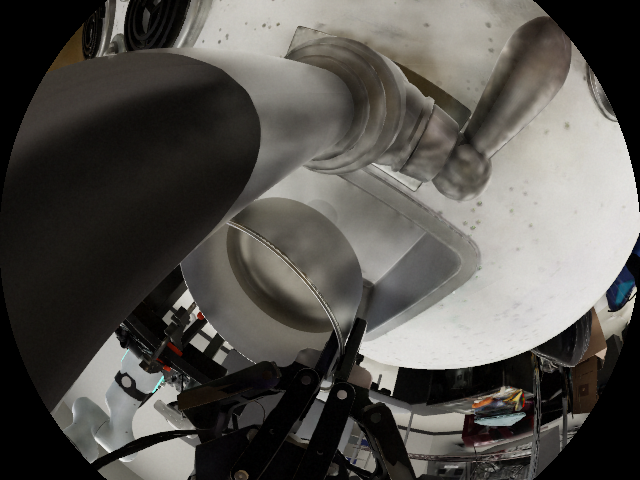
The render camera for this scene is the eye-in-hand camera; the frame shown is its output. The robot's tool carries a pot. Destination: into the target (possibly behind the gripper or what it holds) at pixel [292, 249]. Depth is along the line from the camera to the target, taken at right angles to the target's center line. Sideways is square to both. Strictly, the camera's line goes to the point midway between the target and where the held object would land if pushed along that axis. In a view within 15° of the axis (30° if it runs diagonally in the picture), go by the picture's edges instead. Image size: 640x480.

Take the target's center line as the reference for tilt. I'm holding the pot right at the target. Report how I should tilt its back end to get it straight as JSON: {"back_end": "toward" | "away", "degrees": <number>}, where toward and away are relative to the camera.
{"back_end": "away", "degrees": 8}

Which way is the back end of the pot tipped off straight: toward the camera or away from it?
The back end is tipped toward the camera.

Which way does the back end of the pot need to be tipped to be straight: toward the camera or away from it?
The back end needs to be tipped away from the camera.

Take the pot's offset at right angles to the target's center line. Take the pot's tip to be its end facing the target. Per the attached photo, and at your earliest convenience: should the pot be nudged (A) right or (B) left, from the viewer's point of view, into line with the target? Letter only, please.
B

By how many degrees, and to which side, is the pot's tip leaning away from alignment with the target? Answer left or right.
9 degrees, right

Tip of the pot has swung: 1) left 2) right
2

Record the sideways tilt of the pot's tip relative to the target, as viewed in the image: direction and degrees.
Right, 9°
